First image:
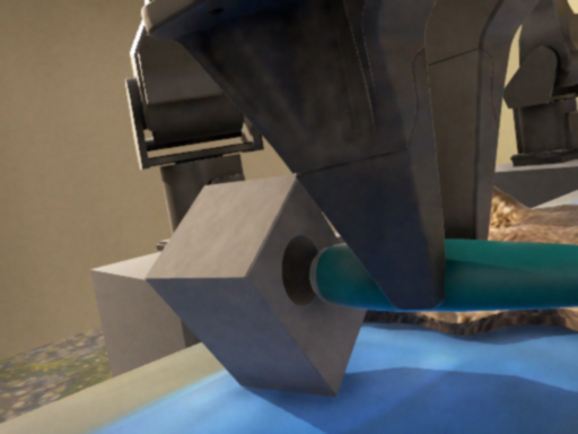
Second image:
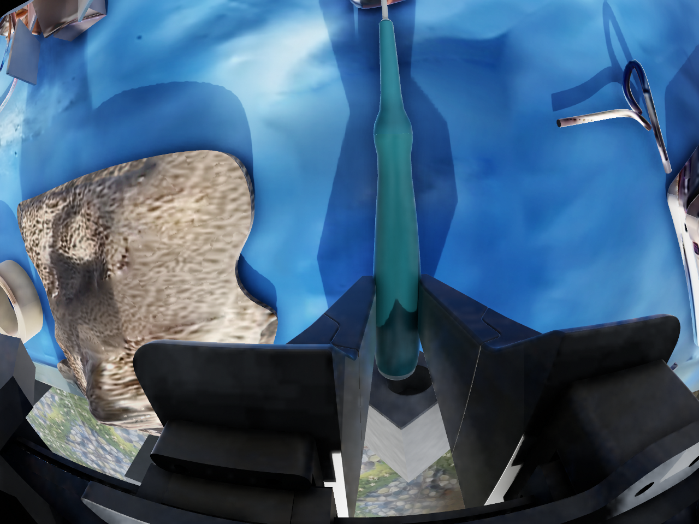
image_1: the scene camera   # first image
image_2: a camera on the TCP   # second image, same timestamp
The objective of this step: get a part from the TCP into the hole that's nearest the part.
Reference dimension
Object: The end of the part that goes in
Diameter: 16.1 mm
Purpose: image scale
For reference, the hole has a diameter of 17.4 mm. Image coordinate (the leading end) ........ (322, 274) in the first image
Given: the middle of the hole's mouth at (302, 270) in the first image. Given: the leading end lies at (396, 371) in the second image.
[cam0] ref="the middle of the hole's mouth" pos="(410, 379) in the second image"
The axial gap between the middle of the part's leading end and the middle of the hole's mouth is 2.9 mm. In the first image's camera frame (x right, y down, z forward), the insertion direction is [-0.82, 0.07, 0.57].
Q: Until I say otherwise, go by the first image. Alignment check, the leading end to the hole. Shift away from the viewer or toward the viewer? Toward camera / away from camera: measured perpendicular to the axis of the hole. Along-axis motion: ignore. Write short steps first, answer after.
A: The first image: leading end at (322, 274), hole at (302, 270)
The second image: leading end at (396, 371), hole at (410, 379)
Let g be the gap along the axis, d the offset away from the first image's camera, and s the offset downward in the first image
s ≈ 1.2 mm
In the first image it looks 5.2 mm out along the axis: 0.83 g + 0.56 d = 5.2
In the second image it looks -4.6 mm across the axis (right is positive): -0.98 d + 0.19 s = -4.6
Solving: g = 2.9 mm, d = 4.9 mm
=> Toward
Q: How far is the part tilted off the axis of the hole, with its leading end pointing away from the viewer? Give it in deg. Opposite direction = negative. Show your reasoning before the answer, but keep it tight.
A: Leading end at (322, 274)
50 mm back along its center line: (520, 275)
If it were straight, that would be at (530, 271)
The difference has a component of 8.1 px toward the viewer
At about 1.3 px/mm, that's 8.1 / 1.3 = 6.2 mm
Its tail end leans asin(6.2 / 50) = 7° that way, so its leading end points away from the viewer
=> 7
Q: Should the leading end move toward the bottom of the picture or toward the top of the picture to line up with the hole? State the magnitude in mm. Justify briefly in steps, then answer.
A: Leading end at (322, 274), hole at (302, 270)
Gap along the axis ≈ 2.9 mm
Pushed straight in, it lands at (313, 274)
Its miss has a component of 4.6 px toward the bottom of the picture
Scale that way ≈ 4.01 px/mm
Offset = 4.6 / 4.01 = 1.1 mm
=> 1.1 mm up
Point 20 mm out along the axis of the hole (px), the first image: (374, 269)
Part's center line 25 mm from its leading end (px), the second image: (397, 312)
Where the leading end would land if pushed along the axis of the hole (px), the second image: (397, 377)
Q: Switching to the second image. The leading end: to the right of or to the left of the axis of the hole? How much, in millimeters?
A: 4.5 mm left
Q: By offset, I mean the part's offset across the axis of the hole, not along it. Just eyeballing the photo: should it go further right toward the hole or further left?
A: It should go further right.
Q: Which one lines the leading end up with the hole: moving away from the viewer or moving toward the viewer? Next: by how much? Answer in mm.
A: 2.1 mm toward
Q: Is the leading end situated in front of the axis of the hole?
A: No
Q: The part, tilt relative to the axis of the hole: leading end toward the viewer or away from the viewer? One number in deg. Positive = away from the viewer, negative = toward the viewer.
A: 1
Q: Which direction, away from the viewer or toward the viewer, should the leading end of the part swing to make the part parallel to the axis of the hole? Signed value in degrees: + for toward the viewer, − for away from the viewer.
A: 1
